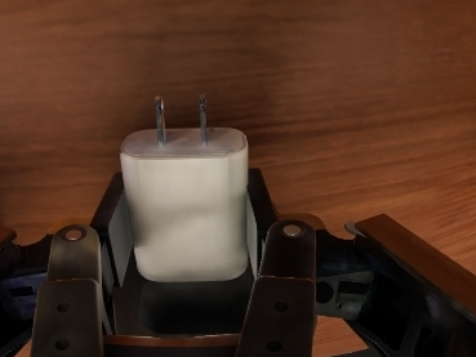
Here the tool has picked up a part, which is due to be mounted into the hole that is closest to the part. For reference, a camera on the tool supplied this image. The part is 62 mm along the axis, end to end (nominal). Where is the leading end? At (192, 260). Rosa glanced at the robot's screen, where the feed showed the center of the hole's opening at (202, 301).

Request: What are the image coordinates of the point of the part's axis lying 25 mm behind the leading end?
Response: (187, 202)

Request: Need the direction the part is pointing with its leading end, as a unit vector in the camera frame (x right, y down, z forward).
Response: [0.02, 0.97, 0.24]

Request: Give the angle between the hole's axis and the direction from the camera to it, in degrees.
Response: 36.9°

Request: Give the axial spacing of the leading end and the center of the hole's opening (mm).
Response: 3.6 mm

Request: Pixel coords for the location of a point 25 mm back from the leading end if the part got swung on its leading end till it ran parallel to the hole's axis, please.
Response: (187, 208)

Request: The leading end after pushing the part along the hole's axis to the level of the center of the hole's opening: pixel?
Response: (193, 267)

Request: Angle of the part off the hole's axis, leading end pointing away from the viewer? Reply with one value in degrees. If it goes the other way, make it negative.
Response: -7.9

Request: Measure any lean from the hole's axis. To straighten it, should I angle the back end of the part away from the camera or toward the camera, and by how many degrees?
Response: Toward the camera, 7.9 degrees

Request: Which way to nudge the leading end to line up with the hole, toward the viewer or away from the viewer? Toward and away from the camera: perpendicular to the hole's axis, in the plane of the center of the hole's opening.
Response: toward

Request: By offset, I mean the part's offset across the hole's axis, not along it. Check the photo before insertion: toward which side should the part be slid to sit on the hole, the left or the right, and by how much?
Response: The right, 2.0 mm

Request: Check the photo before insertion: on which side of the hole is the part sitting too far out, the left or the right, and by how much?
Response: The left, 2.0 mm

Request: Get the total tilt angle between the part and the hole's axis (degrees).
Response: 7.9°
